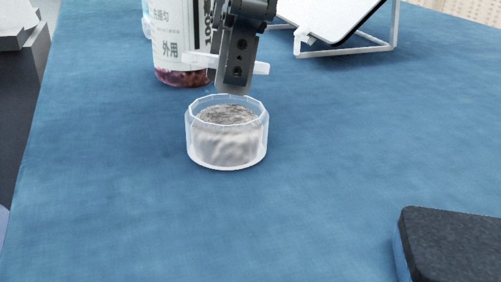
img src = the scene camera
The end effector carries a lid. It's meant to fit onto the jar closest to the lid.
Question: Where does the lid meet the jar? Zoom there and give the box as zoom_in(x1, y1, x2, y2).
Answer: zoom_in(120, 10, 280, 170)
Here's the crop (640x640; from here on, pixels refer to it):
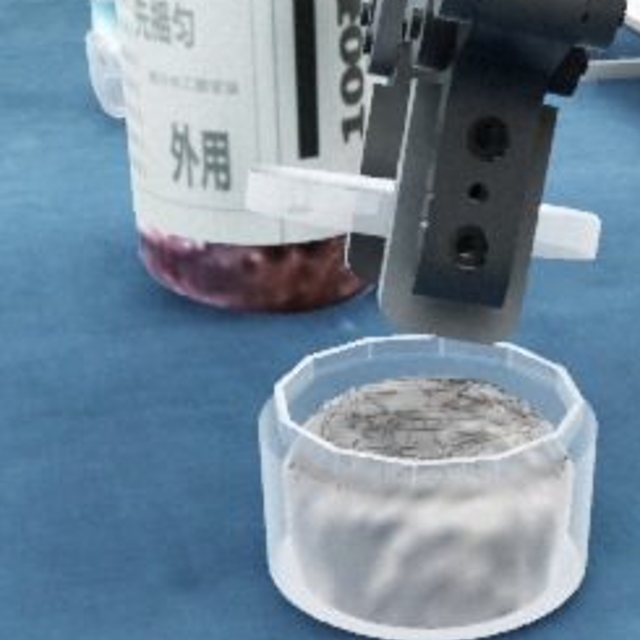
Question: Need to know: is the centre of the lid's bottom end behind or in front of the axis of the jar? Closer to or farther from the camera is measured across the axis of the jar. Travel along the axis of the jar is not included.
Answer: behind
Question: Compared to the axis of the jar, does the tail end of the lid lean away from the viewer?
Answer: yes
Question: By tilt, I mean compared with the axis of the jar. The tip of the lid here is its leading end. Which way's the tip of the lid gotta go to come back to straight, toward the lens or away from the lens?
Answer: Away
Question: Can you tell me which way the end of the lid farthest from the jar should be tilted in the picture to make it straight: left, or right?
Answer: Left
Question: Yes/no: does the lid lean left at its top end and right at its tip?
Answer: no
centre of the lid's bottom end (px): (422, 231)
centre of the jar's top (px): (429, 394)
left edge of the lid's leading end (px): (246, 205)
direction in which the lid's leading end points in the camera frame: [-0.15, 0.96, 0.23]
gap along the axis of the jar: 26.6 mm
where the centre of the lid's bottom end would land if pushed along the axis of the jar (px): (421, 370)
